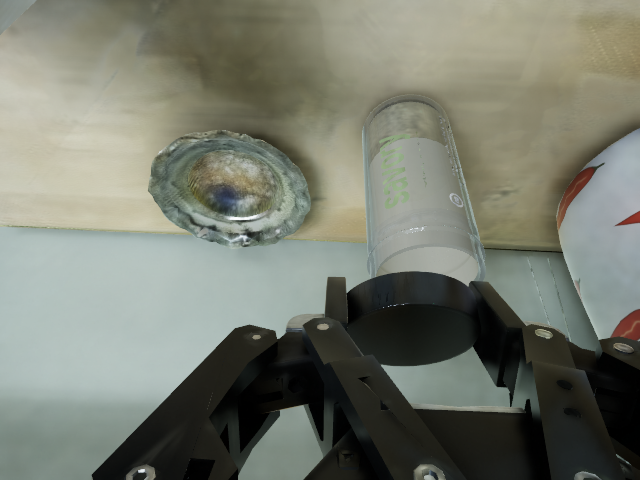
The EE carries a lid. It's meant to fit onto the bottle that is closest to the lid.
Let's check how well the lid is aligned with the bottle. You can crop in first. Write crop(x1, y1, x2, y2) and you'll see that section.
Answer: crop(220, 130, 500, 410)
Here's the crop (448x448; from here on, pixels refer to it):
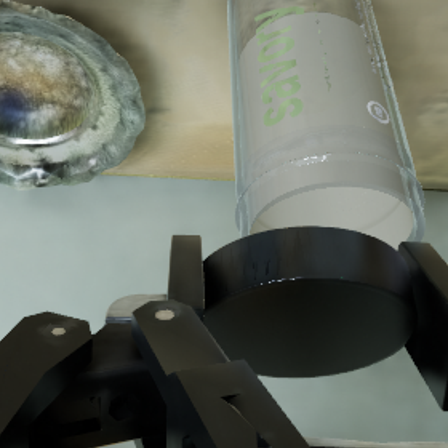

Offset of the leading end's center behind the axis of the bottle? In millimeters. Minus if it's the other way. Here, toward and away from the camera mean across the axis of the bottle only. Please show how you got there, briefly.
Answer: Leading end at [297, 286], bottle at [331, 237]
Gap along the axis ≈ 15.4 mm
Pushed straight on, it lands at [291, 232]
Its miss has a component of 9.3 px toward the viewer
Scale that way ≈ 2.23 px/mm
Offset = 9.3 / 2.23 = 4.2 mm
Answer: -4.2

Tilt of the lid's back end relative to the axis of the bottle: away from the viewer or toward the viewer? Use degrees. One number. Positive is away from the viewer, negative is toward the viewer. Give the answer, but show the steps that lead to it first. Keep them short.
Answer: If it were straight, the lid would be seen about 60° from end-on
It's seen about 61° from end-on
Its back end leans 61 - 60 = 1° away from the viewer, so its leading end points toward the viewer
Answer: 1

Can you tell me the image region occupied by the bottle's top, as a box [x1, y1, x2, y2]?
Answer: [240, 181, 426, 284]

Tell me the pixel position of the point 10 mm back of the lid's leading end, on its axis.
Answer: [301, 324]

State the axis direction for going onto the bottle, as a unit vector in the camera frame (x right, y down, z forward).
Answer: [0.03, -0.77, 0.64]

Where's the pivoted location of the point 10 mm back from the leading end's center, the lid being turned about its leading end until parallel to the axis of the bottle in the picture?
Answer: [301, 324]
